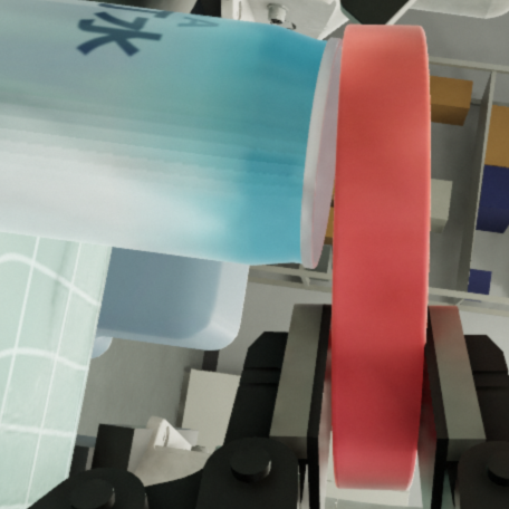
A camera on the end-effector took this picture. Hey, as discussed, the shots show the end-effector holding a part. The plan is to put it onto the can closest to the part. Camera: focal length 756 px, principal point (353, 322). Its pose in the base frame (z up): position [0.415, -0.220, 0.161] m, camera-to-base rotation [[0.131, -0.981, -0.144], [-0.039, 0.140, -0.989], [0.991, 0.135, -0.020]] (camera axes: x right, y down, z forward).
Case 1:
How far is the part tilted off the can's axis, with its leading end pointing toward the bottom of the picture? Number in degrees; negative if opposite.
6.3
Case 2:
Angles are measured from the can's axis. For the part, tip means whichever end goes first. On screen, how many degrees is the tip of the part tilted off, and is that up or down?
6.3°, down
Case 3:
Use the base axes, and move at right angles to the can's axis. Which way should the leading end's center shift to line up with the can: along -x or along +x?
+x
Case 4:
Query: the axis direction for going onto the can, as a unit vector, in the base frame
[0.00, 0.00, -1.00]
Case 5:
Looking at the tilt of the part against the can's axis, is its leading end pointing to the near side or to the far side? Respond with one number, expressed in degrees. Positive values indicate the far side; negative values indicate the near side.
-1.0
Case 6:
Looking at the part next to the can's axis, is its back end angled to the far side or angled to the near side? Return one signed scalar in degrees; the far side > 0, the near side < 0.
1.0
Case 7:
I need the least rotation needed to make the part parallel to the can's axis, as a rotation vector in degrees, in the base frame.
[-1, -6, 0]
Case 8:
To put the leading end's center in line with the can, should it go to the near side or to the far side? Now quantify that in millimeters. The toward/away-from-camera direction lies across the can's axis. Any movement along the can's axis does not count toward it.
Hard to tell from this view: probably between 3.0 mm to the far side and 13.0 mm to the far side. I'd look again from closer, or from another side.
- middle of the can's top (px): (329, 157)
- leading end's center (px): (343, 262)
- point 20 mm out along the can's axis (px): (419, 169)
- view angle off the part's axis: 88.0 degrees
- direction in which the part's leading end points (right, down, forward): [-1.00, -0.02, 0.02]
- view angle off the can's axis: 85.4 degrees
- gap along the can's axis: 6.2 mm
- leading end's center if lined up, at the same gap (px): (357, 161)
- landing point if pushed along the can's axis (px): (315, 258)
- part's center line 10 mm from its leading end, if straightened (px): (388, 268)
